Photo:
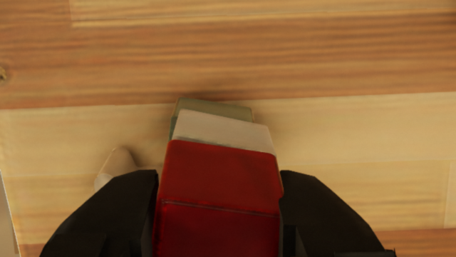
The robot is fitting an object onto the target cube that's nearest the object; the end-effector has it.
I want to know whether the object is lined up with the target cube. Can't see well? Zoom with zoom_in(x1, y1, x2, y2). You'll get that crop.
zoom_in(130, 27, 360, 257)
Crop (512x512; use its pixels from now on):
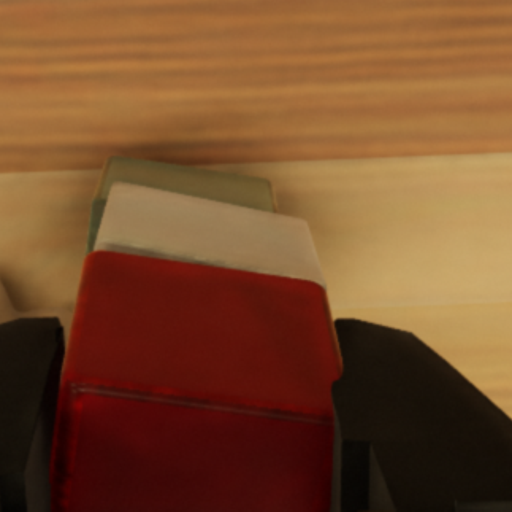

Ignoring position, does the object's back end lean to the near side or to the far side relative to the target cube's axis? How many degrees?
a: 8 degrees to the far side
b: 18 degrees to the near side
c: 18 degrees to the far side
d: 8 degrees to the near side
a

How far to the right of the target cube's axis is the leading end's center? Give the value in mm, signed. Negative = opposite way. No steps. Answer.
-0.1

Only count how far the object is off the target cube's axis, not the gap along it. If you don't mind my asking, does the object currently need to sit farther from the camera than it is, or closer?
farther

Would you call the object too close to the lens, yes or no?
Yes

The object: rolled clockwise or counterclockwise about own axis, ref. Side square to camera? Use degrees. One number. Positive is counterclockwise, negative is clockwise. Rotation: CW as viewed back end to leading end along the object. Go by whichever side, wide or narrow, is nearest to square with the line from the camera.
-8

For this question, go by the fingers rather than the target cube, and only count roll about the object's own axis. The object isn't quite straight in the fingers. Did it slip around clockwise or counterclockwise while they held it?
It slipped around clockwise, 10 degrees.

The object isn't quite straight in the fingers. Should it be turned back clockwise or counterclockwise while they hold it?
It should be turned back counterclockwise, 10 degrees.

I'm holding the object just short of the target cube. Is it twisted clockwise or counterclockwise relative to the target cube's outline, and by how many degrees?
Counterclockwise, 3 degrees.

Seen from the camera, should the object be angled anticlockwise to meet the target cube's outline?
No
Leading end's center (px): x=188, y=367
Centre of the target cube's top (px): x=189, y=366
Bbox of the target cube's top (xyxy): [53, 236, 331, 486]
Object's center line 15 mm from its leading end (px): x=187, y=439
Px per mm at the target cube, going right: 7.7
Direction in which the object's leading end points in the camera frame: [-0.01, -0.43, 0.90]
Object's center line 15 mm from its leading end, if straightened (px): x=186, y=423
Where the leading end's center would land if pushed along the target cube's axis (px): x=188, y=352
